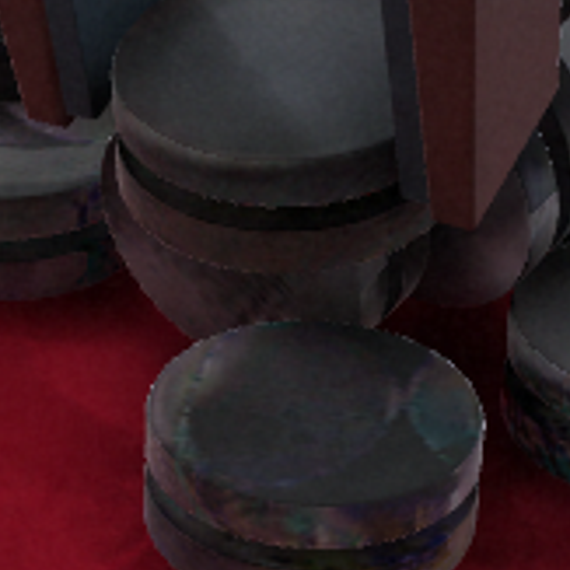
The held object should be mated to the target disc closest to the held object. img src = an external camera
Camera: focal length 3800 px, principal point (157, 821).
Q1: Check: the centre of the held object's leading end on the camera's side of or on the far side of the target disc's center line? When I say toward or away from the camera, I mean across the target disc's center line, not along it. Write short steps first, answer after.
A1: Bottom at (289, 172), target disc at (314, 408)
Gap along the axis ≈ 20.4 mm
Pushed straight on, it lands at (281, 352)
Its miss has a component of 54.6 px away from the camera
Scale that way ≈ 5.56 px/mm
Offset = 54.6 / 5.56 = 9.8 mm
=> far side
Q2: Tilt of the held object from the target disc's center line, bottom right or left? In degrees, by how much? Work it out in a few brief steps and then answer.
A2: Bottom at (289, 172)
10 mm back along its center line: (287, 84)
If it were straight, that would be at (294, 79)
The difference has a component of 6.1 px left
At about 10.59 px/mm, that's 6.1 / 10.59 = 0.6 mm
Its tail end leans asin(0.6 / 10) = 3° that way, so its bottom points right
=> 3° right
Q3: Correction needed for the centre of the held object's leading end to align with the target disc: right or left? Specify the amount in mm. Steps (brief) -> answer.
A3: Bottom at (289, 172), target disc at (314, 408)
Gap along the axis ≈ 20.4 mm
Pushed straight on, it lands at (281, 352)
Its miss has a component of 36.3 px left
Scale that way ≈ 10.15 px/mm
Offset = 36.3 / 10.15 = 3.6 mm
=> 3.6 mm right
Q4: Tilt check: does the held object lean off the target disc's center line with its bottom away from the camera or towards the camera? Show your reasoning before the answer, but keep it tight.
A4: If it were straight, the held object would be seen about 60° from end-on
It's seen about 55° from end-on
Its tail end leans 60 - 55 = 5° towards the camera, so its bottom points away from the camera
=> away
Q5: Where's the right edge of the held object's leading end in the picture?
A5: (462, 171)
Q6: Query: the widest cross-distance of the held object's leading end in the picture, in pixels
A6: 343
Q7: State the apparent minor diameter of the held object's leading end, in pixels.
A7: 201
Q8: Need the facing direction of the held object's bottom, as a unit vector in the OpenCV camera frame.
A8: [0.05, 0.71, 0.71]
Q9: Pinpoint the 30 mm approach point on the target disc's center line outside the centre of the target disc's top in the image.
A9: (329, 136)
